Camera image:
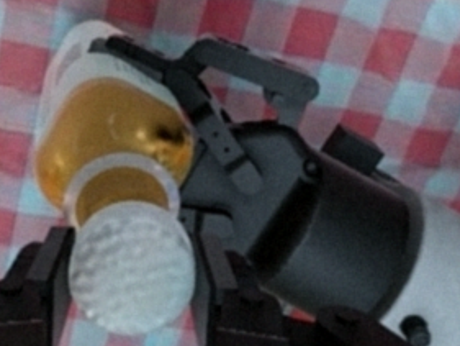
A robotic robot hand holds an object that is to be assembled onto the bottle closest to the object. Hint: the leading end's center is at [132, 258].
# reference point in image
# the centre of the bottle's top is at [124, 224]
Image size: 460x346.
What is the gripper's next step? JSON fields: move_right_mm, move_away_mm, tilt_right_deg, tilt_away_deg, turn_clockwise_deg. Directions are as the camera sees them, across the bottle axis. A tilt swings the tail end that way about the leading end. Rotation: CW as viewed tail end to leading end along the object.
{"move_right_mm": -0.7, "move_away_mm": 3.4, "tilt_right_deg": 5, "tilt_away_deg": 14, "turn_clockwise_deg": 0}
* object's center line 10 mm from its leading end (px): [132, 273]
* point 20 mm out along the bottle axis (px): [131, 261]
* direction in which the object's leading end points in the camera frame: [0.00, -0.17, 0.99]
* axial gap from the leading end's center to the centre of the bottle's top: 23.2 mm
